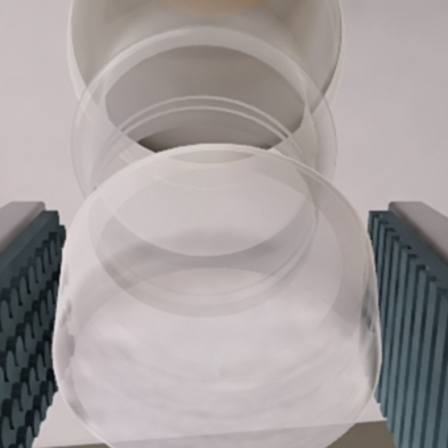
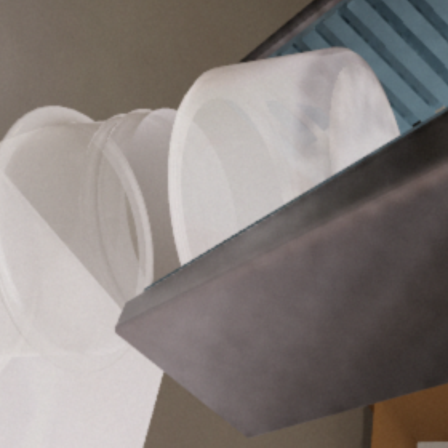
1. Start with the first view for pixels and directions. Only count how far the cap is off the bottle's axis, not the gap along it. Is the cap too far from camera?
Yes
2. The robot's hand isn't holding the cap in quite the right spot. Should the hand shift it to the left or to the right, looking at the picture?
It should shift it to the left.
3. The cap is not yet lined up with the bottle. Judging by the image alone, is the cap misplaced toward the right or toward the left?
Toward the right
